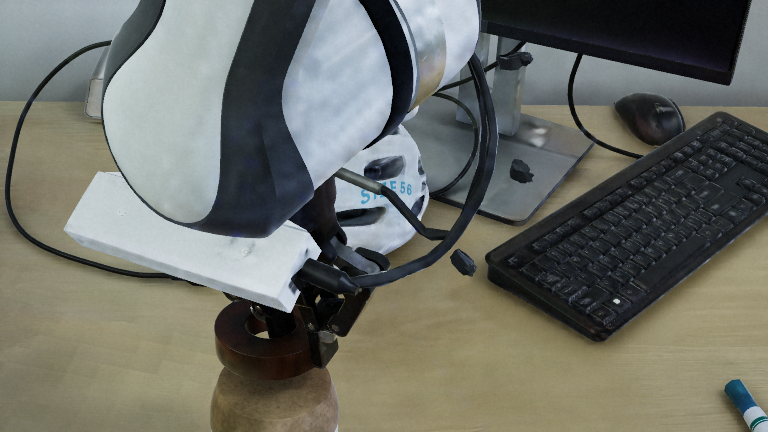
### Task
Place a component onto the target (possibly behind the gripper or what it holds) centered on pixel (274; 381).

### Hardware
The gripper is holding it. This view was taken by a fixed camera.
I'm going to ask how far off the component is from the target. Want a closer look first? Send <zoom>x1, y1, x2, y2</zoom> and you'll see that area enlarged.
<zoom>170, 192, 410, 432</zoom>
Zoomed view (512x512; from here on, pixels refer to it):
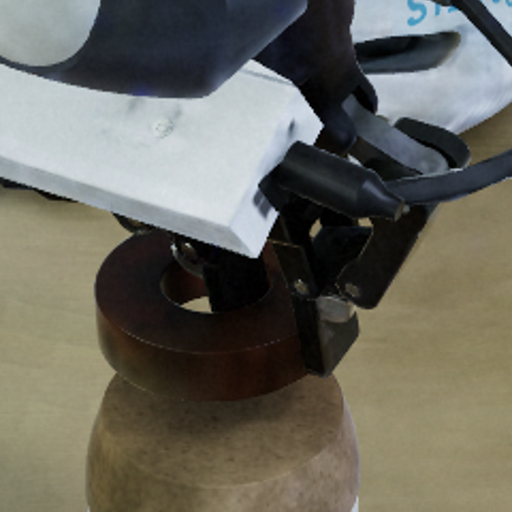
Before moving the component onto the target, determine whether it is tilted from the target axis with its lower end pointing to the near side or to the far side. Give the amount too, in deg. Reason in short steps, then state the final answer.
If it were straight, the component would be seen about 50° from end-on
It's seen about 54° from end-on
Its upper end leans 54 - 50 = 4° to the far side, so its lower end points to the near side
Answer: 4° to the near side
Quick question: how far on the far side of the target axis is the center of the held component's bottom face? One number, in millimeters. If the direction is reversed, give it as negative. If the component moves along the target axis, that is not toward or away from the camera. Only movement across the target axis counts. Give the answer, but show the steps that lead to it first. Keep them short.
Lower end at [218, 328], target at [223, 404]
Gap along the axis ≈ 19.6 mm
Pushed straight on, it lands at [218, 376]
Its miss has a component of 27.9 px to the far side
Scale that way ≈ 2.11 px/mm
Offset = 27.9 / 2.11 = 13.2 mm
Answer: 13.2
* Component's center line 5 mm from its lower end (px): [218, 315]
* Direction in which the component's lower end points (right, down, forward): [-0.02, 0.87, 0.49]
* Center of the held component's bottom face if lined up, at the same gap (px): [223, 356]
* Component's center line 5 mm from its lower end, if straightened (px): [218, 316]
